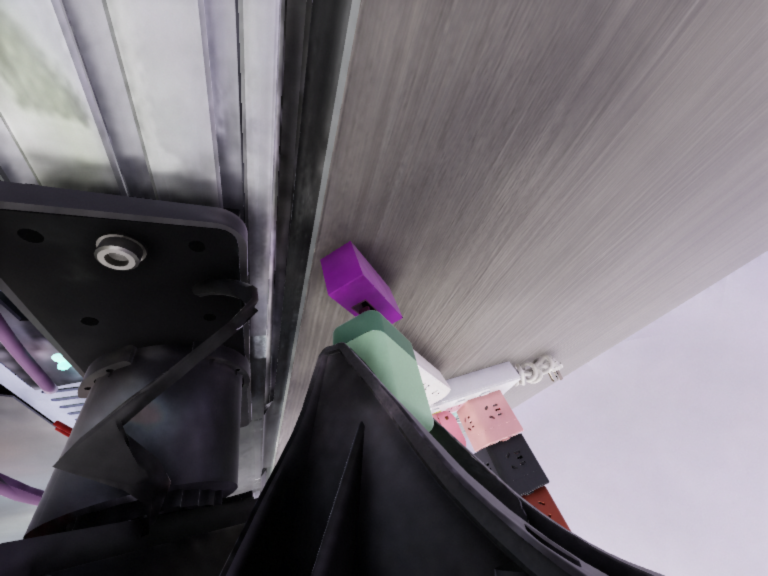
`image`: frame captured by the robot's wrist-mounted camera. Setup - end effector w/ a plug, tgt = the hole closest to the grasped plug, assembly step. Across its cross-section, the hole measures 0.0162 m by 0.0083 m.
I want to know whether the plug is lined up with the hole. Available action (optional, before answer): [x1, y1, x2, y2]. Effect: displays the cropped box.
[320, 280, 460, 420]
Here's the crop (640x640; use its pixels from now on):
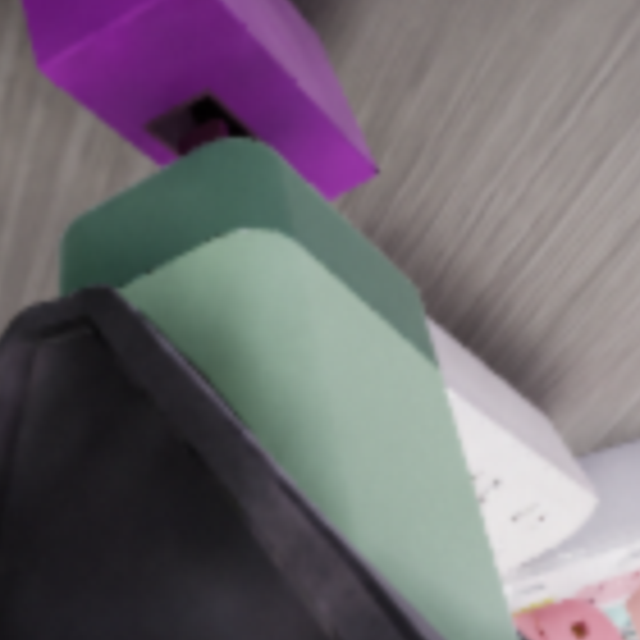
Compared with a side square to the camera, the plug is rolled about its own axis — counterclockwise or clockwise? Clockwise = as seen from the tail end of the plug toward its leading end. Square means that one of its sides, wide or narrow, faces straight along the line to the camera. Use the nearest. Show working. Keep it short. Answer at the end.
Across its leading end, its midline runs from (209, 168) to (252, 145)
Square to the camera, that would run from (205, 161) to (256, 152)
So it's rolled about 28° counterclockwise
So: counterclockwise
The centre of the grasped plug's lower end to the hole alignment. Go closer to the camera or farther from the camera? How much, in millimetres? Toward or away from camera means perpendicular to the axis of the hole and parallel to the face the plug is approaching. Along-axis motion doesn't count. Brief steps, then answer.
Leading end at (230, 156), hole at (211, 140)
Gap along the axis ≈ 3.3 mm
Pushed straight in, it lands at (223, 136)
Its miss has a component of 0.0 px closer to the camera
Scale that way ≈ 4.69 px/mm
Offset = 0.0 / 4.69 = 0.0 mm
So: 0.0 mm
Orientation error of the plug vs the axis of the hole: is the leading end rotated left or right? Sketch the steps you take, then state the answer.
Leading end at (230, 156)
30 mm back along its center line: (264, 368)
If it were straight, that would be at (307, 375)
The difference has a component of 37.4 px left
At about 9.53 px/mm, that's 37.4 / 9.53 = 3.9 mm
Its tail end leans asin(3.9 / 30) = 7° that way, so its leading end points right
So: right
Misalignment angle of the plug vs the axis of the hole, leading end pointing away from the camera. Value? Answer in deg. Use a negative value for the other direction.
+8
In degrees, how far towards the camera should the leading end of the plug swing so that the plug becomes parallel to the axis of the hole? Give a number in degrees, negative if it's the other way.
+8
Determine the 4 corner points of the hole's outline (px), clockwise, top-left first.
(150, 128), (208, 94), (268, 151), (214, 182)
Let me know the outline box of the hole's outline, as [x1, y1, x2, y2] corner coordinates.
[150, 94, 268, 182]
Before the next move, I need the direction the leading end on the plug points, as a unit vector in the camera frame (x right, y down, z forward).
[-0.16, -0.66, 0.74]
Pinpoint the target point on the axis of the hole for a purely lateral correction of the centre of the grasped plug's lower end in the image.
(218, 161)
